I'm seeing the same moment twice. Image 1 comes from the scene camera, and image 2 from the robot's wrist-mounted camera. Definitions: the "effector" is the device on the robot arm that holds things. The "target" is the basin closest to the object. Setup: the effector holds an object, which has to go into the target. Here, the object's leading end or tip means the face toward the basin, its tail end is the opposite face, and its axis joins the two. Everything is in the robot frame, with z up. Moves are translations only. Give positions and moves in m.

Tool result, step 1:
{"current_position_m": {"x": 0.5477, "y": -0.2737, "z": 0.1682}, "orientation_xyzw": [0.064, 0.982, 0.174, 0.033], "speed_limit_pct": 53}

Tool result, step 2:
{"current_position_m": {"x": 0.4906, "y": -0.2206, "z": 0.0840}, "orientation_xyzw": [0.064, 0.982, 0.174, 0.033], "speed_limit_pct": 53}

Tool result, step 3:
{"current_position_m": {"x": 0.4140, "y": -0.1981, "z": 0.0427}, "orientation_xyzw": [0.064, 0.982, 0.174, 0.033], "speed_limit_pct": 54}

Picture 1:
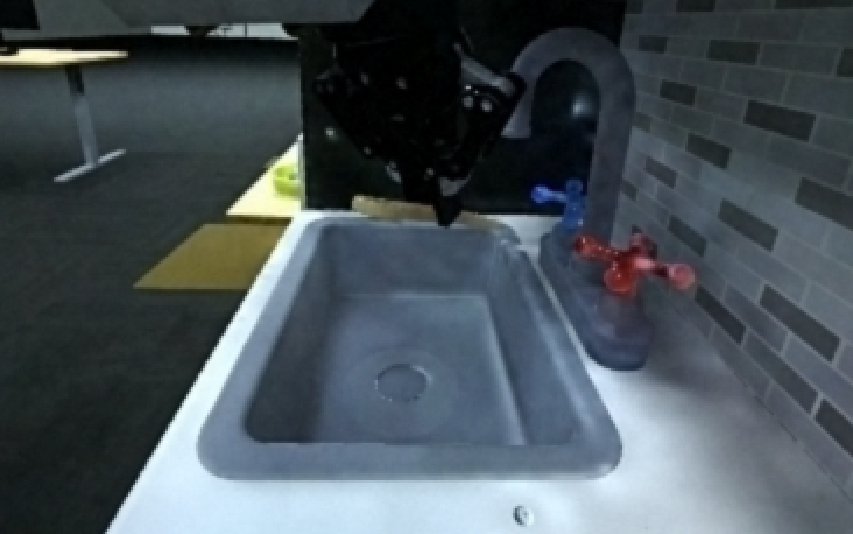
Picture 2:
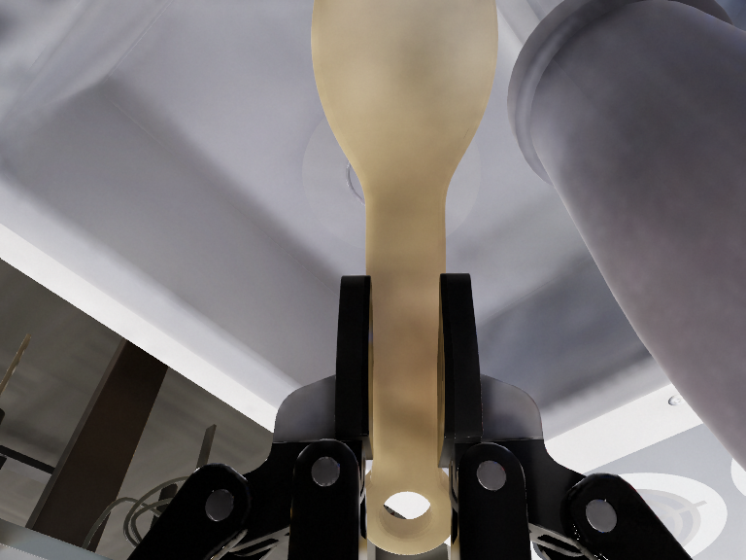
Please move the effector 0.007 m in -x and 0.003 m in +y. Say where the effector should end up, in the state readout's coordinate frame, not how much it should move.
{"x": 0.4070, "y": -0.1951, "z": 0.0427}

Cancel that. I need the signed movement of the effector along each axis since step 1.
{"x": -0.1337, "y": 0.0756, "z": -0.1255}
